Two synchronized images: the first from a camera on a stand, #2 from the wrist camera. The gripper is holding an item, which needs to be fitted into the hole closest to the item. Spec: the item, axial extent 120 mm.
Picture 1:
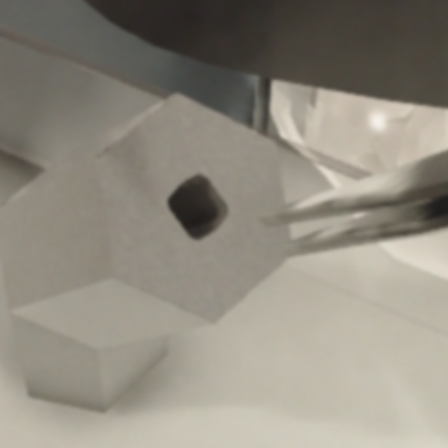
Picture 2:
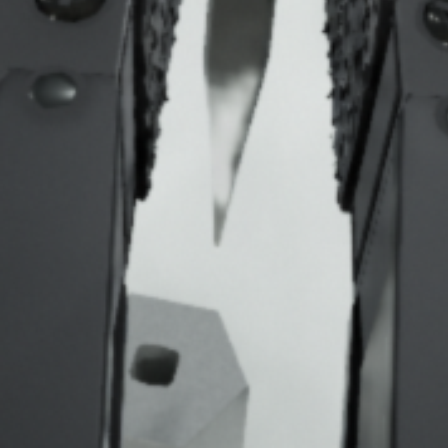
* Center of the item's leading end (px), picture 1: (275, 235)
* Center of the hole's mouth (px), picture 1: (198, 206)
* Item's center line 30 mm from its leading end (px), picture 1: (408, 200)
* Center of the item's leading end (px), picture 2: (220, 232)
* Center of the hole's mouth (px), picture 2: (154, 364)
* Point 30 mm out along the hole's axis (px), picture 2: (158, 247)
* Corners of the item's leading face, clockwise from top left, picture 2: (220, 217), (227, 219), (220, 247), (212, 245)
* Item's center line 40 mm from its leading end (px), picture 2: (238, 36)
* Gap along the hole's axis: 3.20 cm
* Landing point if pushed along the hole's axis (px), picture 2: (211, 357)
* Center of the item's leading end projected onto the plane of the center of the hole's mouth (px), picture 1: (170, 267)
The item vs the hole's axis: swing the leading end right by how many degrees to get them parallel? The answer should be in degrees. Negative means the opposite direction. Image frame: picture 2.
1
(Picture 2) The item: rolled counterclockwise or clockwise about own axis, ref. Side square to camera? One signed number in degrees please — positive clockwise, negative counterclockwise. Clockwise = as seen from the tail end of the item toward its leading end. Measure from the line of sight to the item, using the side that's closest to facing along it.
7
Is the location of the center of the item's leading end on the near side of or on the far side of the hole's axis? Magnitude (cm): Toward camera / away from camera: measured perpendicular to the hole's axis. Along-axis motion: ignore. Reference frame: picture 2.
Far side, 0.23 cm
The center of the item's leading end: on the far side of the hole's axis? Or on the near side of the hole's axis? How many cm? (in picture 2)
Far side, 0.23 cm
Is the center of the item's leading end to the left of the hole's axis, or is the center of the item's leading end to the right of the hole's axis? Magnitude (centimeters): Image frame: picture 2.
Right, 1.01 cm
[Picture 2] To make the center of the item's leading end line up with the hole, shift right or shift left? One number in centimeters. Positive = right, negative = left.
-1.01
